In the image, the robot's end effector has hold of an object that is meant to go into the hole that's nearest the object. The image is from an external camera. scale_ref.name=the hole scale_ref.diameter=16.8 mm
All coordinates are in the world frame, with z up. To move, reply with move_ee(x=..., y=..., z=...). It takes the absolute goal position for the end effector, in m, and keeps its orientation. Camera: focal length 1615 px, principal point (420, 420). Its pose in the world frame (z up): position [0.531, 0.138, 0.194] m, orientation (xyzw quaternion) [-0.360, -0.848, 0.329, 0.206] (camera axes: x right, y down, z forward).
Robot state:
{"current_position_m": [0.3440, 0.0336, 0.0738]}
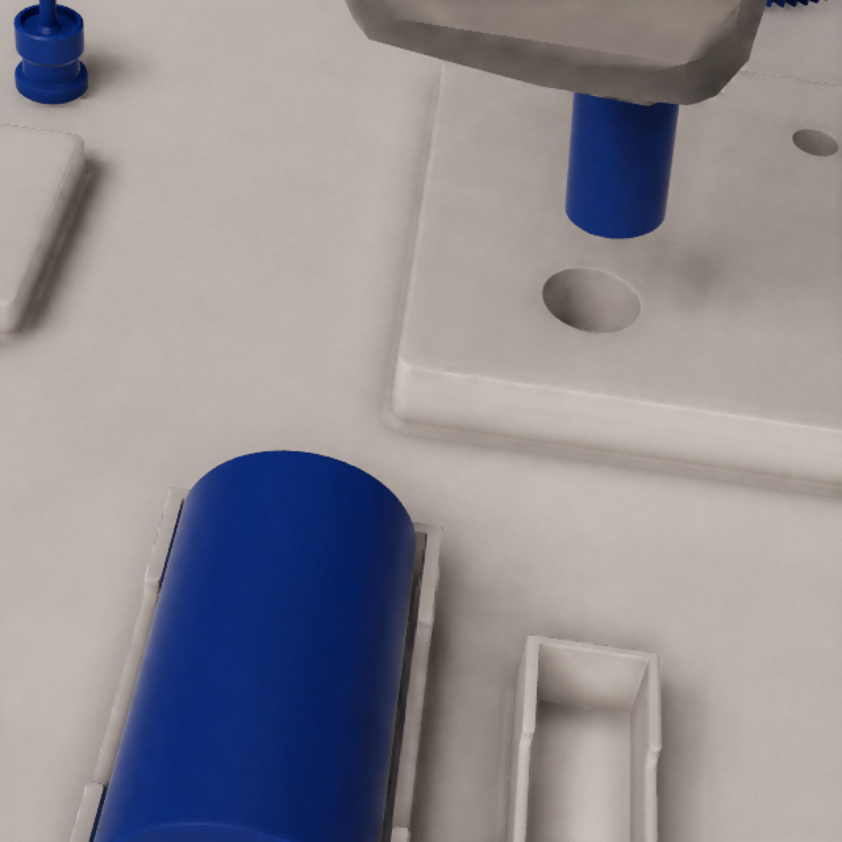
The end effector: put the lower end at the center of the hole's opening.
move_ee(x=0.3415, y=0.0320, z=0.0528)
